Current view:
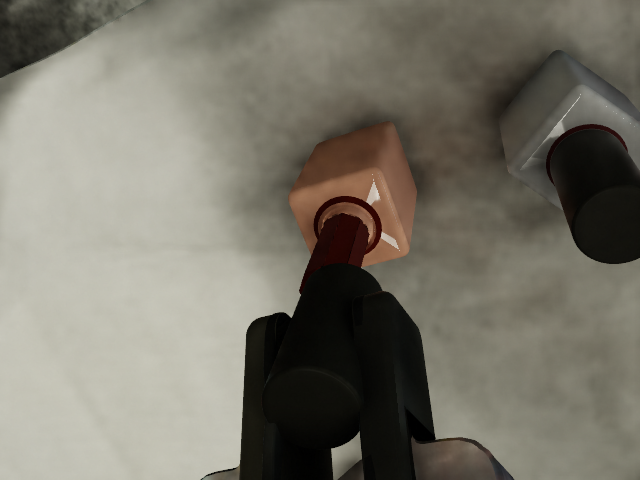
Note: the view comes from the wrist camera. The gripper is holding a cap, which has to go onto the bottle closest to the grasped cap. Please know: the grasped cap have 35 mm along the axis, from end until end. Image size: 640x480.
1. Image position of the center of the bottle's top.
(326, 290)
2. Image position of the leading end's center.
(343, 298)
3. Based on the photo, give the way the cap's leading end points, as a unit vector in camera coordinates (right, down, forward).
[0.18, -0.44, 0.88]
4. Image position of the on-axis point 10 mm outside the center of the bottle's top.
(318, 315)
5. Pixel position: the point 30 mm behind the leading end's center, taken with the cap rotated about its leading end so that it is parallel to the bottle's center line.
(316, 394)
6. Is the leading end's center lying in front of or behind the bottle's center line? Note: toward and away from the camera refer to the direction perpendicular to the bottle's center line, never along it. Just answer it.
In front
